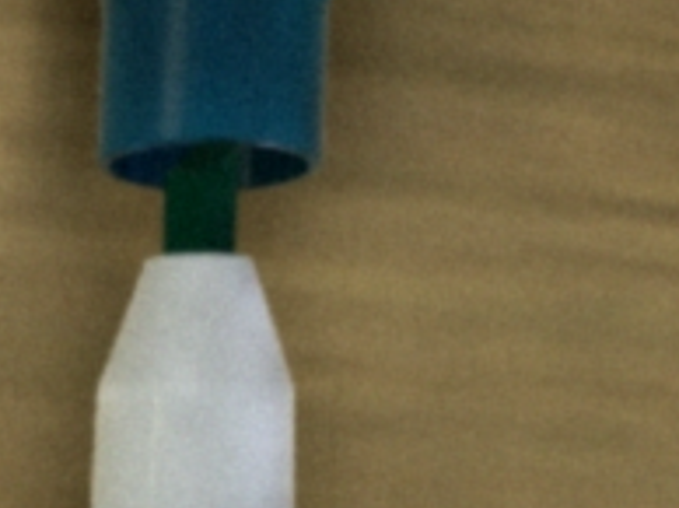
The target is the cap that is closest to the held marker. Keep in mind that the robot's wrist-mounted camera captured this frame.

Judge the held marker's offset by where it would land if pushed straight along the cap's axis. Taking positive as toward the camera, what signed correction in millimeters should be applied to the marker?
-9.9 mm

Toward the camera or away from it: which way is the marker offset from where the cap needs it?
Toward

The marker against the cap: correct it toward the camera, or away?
away

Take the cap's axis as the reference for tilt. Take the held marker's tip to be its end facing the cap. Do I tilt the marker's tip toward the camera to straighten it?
No.
